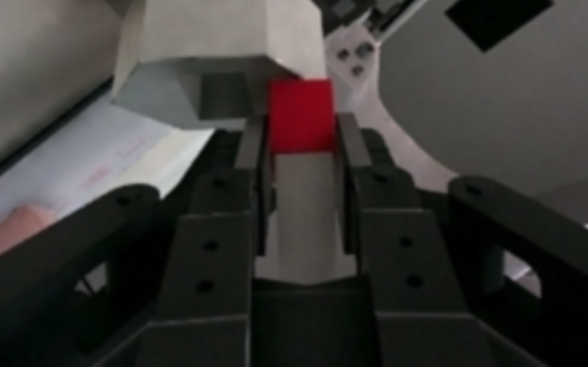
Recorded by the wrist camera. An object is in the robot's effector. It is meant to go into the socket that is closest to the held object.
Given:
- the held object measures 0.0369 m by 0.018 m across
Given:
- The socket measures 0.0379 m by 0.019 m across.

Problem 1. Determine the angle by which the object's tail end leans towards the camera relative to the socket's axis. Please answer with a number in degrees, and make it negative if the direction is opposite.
0

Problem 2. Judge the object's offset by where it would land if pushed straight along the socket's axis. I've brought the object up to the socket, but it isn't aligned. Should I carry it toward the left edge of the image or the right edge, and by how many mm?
The left edge, 24.6 mm

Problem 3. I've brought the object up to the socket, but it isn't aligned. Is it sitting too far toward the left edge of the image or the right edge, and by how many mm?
The right edge, 24.6 mm

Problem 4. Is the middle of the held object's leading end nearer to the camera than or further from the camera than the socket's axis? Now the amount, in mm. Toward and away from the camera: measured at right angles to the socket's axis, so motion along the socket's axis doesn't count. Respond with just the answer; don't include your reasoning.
further, 1.7 mm

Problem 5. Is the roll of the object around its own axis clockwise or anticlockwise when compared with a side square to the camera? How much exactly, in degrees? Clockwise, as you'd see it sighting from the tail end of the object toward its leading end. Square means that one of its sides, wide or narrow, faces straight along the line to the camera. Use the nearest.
clockwise, 2°

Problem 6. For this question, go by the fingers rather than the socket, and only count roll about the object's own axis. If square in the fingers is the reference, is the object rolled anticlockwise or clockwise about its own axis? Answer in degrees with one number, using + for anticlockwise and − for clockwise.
-1
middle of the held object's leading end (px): (299, 102)
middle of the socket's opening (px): (219, 98)
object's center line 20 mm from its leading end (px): (301, 167)
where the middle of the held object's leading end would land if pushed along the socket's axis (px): (298, 98)
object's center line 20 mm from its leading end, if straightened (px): (302, 167)
